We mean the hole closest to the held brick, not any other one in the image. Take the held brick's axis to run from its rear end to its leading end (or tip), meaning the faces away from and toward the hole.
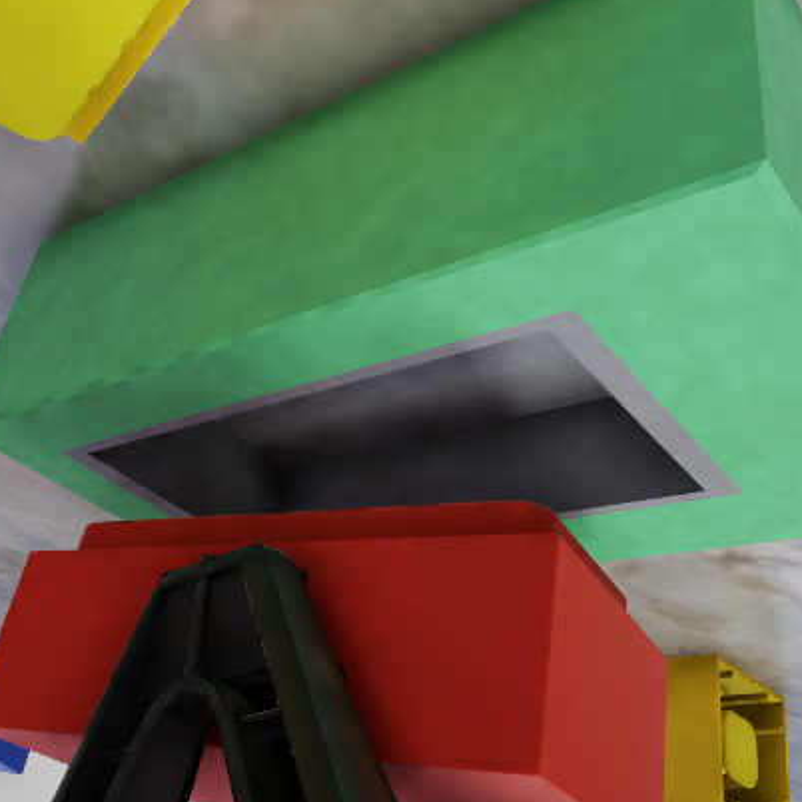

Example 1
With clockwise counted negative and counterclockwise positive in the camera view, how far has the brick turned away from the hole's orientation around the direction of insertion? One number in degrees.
-9°

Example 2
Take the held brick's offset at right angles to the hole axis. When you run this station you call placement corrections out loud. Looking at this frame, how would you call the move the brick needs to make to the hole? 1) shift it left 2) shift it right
2

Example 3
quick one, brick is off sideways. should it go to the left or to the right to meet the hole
to the right

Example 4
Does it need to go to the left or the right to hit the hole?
right

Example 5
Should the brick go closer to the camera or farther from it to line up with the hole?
Closer

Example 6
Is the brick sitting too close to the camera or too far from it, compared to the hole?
Too far

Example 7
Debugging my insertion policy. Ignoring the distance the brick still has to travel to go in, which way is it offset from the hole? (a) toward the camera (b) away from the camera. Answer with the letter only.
b
